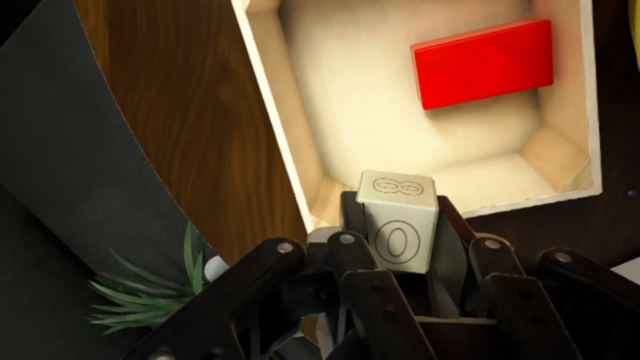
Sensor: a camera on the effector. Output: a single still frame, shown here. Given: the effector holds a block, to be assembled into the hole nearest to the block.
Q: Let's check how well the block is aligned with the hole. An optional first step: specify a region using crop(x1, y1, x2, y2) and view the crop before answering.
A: crop(320, 150, 530, 360)
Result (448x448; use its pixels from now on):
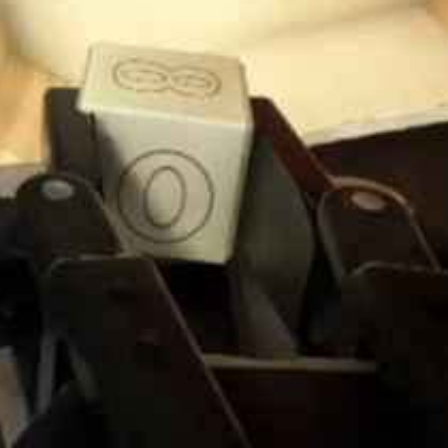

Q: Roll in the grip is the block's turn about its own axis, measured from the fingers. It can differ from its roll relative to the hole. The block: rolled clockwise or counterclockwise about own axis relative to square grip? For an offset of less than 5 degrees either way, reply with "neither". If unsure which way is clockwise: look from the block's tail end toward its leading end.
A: Clockwise

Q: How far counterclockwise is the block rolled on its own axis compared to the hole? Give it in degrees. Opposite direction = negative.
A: -2.7

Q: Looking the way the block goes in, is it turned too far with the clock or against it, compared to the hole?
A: With it

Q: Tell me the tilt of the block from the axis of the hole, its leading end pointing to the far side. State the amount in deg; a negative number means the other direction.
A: 4.3

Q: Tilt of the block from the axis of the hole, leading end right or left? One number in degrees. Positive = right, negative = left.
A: -14.8

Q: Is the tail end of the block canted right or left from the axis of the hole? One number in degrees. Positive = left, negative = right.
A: -14.8
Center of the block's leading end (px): (148, 212)
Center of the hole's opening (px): (149, 311)
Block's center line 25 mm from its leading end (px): (165, 101)
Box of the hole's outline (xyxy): [64, 259, 243, 370]
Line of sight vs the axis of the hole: 53.1 degrees
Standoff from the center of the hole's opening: 23.8 mm
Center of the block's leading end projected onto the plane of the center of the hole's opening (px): (165, 311)
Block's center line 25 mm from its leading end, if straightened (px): (129, 98)
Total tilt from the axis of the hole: 15.4 degrees
